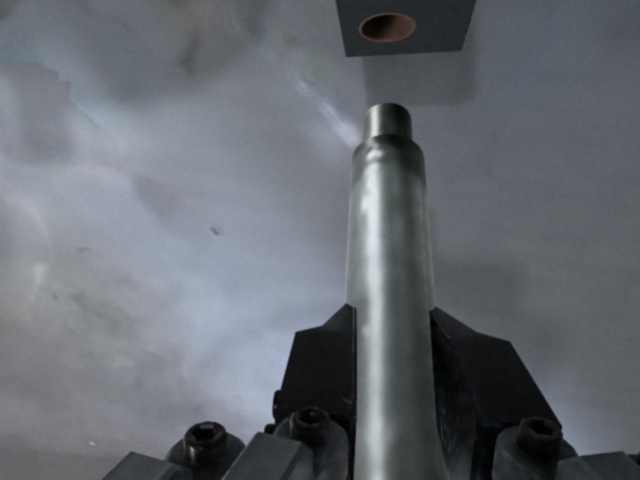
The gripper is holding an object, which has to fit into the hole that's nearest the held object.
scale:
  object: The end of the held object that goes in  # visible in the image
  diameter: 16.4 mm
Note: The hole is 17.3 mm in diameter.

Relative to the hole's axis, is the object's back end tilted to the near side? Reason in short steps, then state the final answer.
If it were straight, the object would be seen about 71° from end-on
It's seen about 40° from end-on
Its back end leans 71 - 40 = 31° to the near side, so its leading end points to the far side
Answer: yes
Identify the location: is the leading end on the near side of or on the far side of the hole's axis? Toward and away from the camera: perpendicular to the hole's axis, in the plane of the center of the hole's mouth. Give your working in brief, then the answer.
Leading end at [387, 122], hole at [386, 28]
Gap along the axis ≈ 32.8 mm
Pushed straight in, it lands at [386, 30]
Its miss has a component of 2.2 px to the far side
Scale that way ≈ 1.48 px/mm
Offset = 2.2 / 1.48 = 1.5 mm
Answer: far side
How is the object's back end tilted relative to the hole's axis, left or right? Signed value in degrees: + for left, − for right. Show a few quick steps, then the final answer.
Leading end at [387, 122]
50 mm back along its center line: [388, 239]
If it were straight, that would be at [387, 269]
The difference has a component of 1.1 px right
At about 3.31 px/mm, that's 1.1 / 3.31 = 0.3 mm
Its back end leans asin(0.3 / 50) = 0° that way
Answer: 0
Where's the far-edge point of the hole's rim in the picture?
[386, 40]
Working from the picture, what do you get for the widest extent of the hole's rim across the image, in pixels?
51
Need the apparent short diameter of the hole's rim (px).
26
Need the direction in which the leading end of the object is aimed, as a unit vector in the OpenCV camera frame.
[0.07, -0.80, 0.60]
